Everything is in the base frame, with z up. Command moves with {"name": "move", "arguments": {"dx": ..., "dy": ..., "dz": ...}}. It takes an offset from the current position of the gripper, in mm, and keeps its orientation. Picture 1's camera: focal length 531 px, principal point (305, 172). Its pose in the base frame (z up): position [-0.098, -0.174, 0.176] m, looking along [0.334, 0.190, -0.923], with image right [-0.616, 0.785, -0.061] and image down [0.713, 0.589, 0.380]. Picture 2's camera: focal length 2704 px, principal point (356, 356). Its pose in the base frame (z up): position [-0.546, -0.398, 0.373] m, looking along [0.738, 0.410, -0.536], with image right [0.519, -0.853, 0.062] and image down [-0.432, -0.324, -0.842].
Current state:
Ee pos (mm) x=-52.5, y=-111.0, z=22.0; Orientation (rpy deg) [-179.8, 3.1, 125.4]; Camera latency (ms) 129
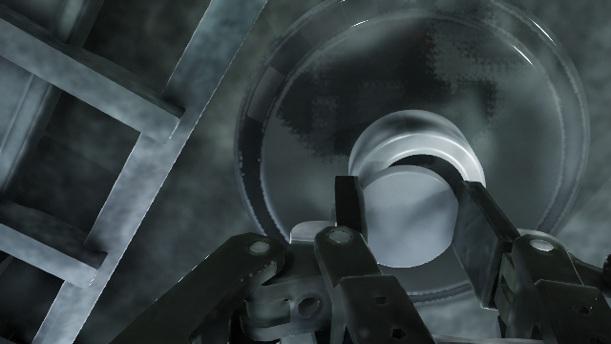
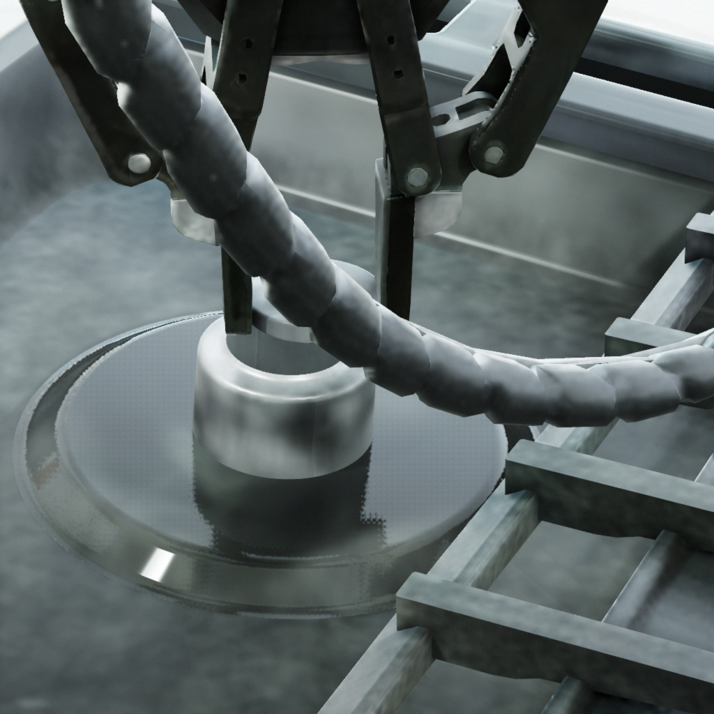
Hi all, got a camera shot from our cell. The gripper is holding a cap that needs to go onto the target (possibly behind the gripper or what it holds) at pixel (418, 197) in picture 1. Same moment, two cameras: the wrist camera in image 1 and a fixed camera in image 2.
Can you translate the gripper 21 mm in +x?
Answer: {"name": "move", "arguments": {"dx": 21.0, "dy": 0.0, "dz": 0.0}}
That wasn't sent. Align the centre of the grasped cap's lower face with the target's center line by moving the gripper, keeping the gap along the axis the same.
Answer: {"name": "move", "arguments": {"dx": -5.5, "dy": 3.7, "dz": 0.0}}
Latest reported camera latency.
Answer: 129 ms
